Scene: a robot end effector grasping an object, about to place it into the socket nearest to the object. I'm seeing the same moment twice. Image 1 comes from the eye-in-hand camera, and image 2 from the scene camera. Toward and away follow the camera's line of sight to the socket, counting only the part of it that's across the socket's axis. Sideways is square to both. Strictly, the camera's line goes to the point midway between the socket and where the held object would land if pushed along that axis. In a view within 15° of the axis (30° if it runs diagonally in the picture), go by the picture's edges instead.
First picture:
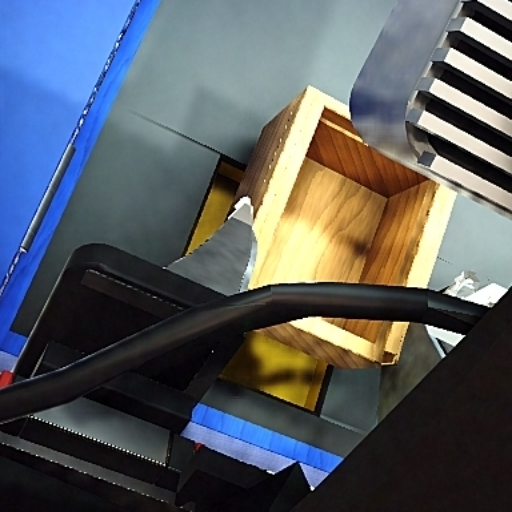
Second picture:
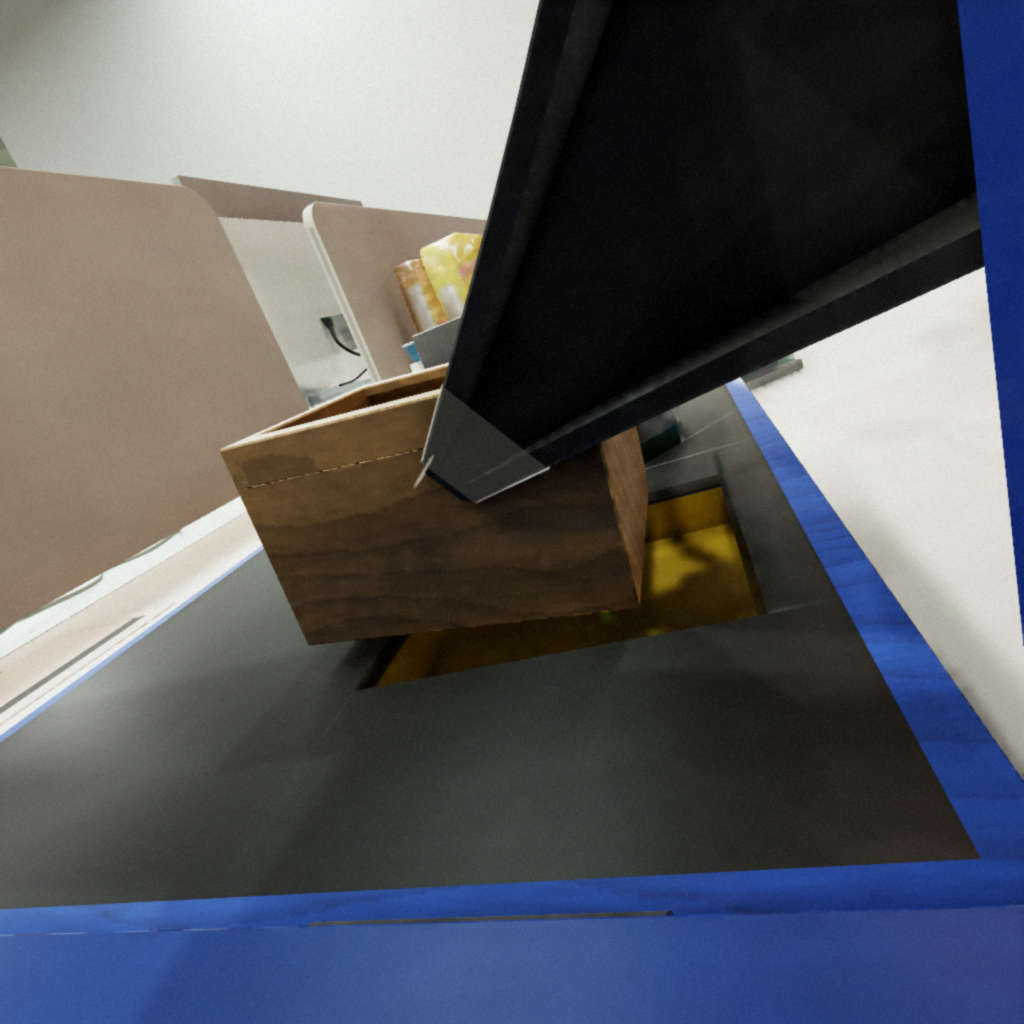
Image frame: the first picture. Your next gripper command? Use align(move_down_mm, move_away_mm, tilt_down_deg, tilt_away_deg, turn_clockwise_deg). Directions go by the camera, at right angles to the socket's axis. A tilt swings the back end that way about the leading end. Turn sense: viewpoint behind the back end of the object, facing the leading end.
align(4.2, -12.8, -3, 4, -1)
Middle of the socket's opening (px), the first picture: (269, 283)
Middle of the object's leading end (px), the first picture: (302, 247)
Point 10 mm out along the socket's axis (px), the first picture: (283, 275)
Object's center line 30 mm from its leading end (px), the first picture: (347, 228)
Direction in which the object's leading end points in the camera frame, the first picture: [-0.36, 0.16, 0.92]
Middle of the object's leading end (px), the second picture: (497, 558)
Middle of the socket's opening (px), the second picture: (562, 567)
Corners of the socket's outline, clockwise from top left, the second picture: (457, 544), (722, 473), (764, 612), (356, 689)
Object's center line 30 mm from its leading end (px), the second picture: (447, 399)
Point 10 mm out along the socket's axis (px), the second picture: (542, 515)
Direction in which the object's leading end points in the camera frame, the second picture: [0.27, 0.91, 0.33]
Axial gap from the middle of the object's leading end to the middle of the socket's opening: 2.6 mm
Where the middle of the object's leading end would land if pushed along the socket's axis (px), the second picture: (502, 570)
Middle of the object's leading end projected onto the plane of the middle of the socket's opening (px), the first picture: (298, 249)
